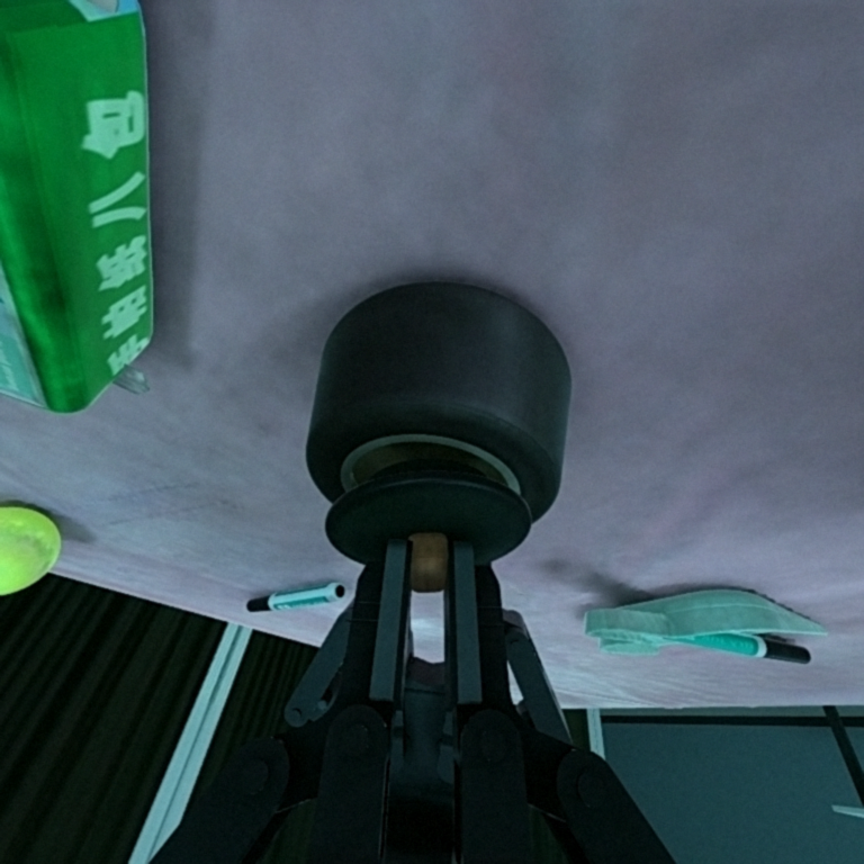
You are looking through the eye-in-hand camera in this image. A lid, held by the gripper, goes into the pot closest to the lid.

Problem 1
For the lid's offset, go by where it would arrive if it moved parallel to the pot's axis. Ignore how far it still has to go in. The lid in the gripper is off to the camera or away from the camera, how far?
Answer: To the camera, 6.1 mm.

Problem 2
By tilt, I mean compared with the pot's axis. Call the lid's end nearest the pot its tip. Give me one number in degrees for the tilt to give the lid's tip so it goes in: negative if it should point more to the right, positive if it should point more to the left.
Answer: -9°

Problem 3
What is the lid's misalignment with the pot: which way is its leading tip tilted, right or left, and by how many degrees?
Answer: Left, 9 degrees

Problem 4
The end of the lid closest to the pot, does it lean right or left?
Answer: It leans left.
